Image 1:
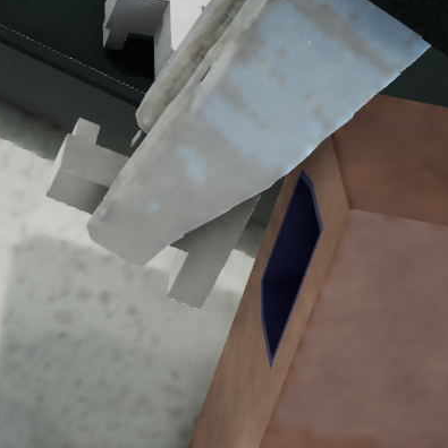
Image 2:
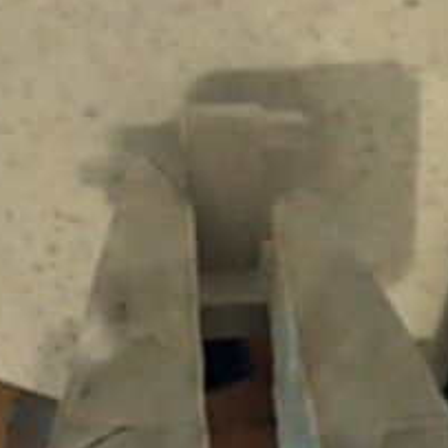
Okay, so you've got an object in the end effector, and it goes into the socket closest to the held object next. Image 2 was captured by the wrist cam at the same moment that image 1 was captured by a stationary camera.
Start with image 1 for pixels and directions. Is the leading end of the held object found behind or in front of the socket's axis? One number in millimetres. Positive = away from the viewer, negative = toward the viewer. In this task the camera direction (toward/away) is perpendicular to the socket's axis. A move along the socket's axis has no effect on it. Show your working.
Image 1: leading end at (234, 225), socket at (288, 262)
Image 2: leading end at (242, 296), socket at (185, 354)
Let g be the gap along the axis, d the offset away from image 1's camera, and s the offset downward in image 1
s ≈ -4.2 mm
In image 1 it looks 9.5 mm out along the axis: 0.96 g + 0.27 d = 9.5
In image 2 it looks 10.6 mm across the axis (right is positive): 0.87 d - 0.5 s = 10.6
Solving: g = 7.1 mm, d = 9.8 mm
Answer: 9.8
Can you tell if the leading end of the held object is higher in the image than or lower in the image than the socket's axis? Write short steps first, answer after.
Leading end at (234, 225), socket at (288, 262)
Gap along the axis ≈ 7.1 mm
Pushed straight in, it lands at (276, 232)
Its miss has a component of 26.9 px toward the top of the picture
Scale that way ≈ 6.34 px/mm
Offset = 26.9 / 6.34 = 4.2 mm
Answer: higher
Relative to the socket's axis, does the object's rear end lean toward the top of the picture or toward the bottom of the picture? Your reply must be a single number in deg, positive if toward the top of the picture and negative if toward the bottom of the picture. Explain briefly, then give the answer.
Leading end at (234, 225)
30 mm back along its center line: (59, 154)
If it were straight, that would be at (50, 192)
The difference has a component of 38.7 px toward the top of the picture
At about 6.39 px/mm, that's 38.7 / 6.39 = 6.1 mm
Its rear end leans asin(6.1 / 30) = 12° that way, so its leading end points toward the bottom of the picture
Answer: 12
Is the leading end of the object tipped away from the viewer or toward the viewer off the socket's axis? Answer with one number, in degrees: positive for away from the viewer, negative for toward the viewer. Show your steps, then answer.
If it were straight, the object would be seen about 76° from end-on
It's seen about 81° from end-on
Its rear end leans 81 - 76 = 5° away from the viewer, so its leading end points toward the viewer
Answer: -5
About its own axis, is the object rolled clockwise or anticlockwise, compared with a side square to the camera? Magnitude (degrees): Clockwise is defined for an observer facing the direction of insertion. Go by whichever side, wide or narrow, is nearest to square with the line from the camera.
clockwise, 30°
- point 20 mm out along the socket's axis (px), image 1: (164, 240)
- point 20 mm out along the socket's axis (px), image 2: (157, 236)
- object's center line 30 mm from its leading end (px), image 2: (243, 109)
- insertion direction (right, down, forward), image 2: [0.23, 0.84, 0.49]
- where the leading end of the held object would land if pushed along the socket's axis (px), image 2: (250, 336)
